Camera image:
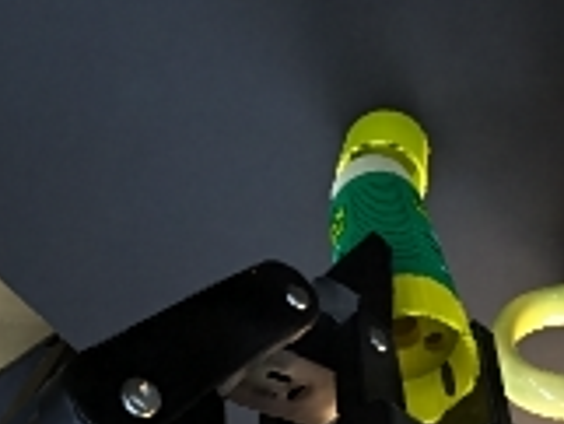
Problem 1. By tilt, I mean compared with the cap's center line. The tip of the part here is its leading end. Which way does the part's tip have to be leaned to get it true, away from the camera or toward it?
Toward

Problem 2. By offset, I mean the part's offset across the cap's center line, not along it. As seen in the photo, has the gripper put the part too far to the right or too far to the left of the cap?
It has put it too far to the left.

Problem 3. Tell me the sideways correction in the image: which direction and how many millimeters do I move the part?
Right, 2.5 mm

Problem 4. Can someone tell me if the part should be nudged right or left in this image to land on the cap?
It should be nudged right.

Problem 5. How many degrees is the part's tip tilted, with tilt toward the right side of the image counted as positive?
-9°

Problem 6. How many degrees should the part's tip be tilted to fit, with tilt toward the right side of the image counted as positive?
9°
